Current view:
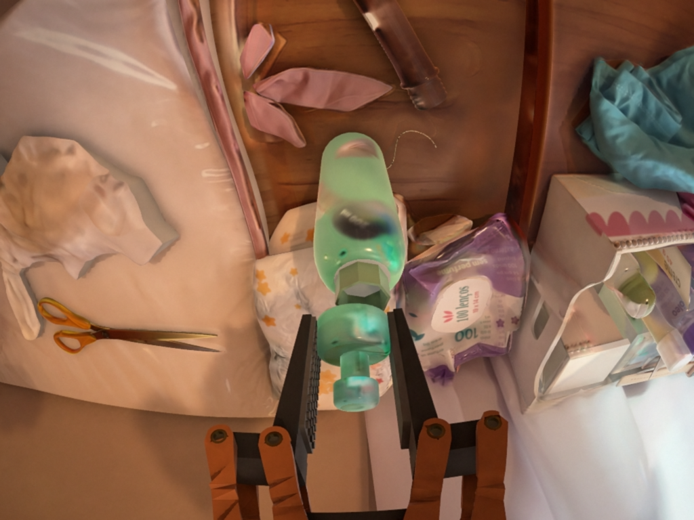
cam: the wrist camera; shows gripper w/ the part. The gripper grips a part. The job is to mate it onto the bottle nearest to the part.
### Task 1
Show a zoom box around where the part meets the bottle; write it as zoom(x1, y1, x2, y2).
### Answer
zoom(210, 210, 440, 440)
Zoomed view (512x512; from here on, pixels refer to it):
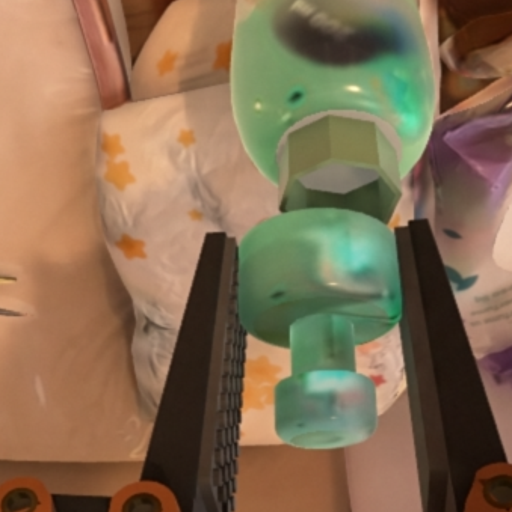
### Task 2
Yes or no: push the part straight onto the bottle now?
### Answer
No. Tilt the part's rear end 10.4° towards the camera, pivoting on its leading end. Shift the part 0.005 m right and 0.001 m away from the camera. Then guide it straight on.
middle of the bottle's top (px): [340, 202]
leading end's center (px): [317, 247]
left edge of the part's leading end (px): [239, 251]
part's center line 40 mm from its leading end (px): [326, 429]
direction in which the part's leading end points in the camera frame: [-0.03, -0.78, 0.62]
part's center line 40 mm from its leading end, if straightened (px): [324, 415]
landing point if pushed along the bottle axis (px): [315, 199]
